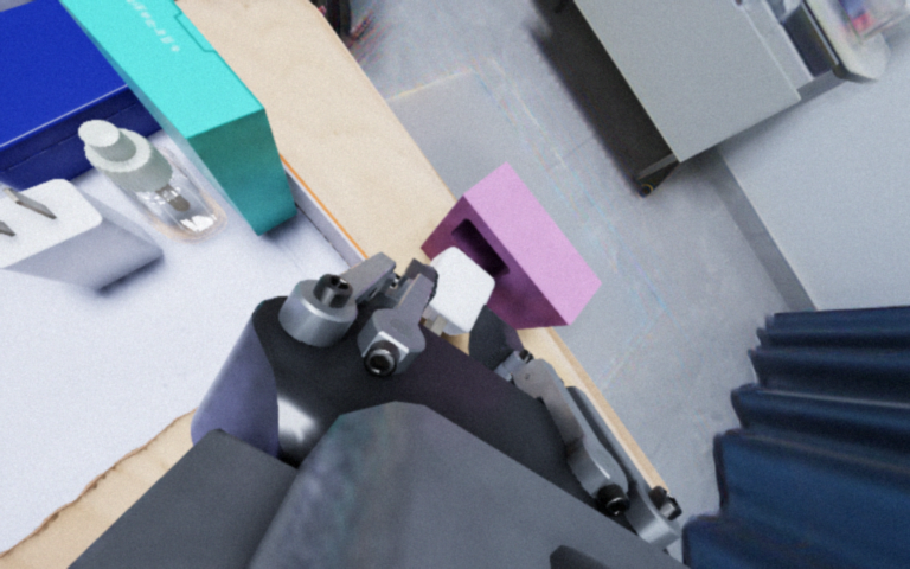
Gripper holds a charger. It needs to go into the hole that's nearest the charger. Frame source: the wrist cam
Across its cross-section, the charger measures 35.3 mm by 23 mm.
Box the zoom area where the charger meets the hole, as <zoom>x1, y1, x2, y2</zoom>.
<zoom>400, 200, 590, 390</zoom>
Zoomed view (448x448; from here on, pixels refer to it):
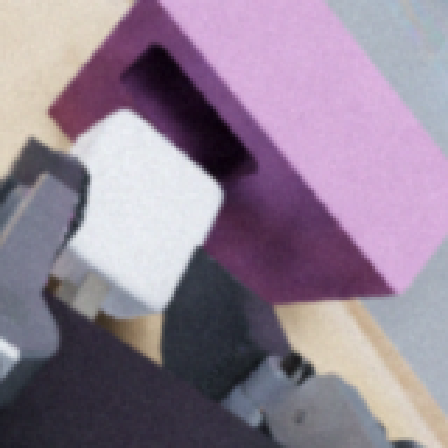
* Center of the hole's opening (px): [185, 121]
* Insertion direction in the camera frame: [0.67, -0.62, 0.40]
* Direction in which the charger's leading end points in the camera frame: [0.43, -0.77, 0.47]
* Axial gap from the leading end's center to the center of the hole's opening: 7.0 mm
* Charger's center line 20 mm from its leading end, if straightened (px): [100, 207]
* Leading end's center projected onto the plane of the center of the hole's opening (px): [173, 141]
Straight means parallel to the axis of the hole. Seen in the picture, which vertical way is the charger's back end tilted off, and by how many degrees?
Down, 16°
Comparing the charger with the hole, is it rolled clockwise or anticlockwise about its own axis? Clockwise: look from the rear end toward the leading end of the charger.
Clockwise
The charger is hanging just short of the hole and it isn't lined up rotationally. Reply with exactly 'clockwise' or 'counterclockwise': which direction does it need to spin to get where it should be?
counterclockwise
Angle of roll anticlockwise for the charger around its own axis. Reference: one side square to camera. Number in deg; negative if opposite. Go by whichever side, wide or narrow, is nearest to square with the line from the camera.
-20
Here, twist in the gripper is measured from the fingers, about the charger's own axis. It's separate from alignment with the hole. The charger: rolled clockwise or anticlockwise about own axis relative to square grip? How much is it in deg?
7° clockwise
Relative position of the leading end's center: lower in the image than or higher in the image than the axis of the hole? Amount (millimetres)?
1.6 mm lower
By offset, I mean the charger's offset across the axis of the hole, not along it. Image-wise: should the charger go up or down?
Up
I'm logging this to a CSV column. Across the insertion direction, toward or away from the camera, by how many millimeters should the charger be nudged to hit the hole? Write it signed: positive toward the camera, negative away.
10.8
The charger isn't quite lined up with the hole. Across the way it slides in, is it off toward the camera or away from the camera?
away
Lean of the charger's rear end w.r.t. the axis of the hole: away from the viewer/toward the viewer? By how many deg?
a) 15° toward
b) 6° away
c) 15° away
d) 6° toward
d
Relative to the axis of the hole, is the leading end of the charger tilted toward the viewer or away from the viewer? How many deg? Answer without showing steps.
6° away
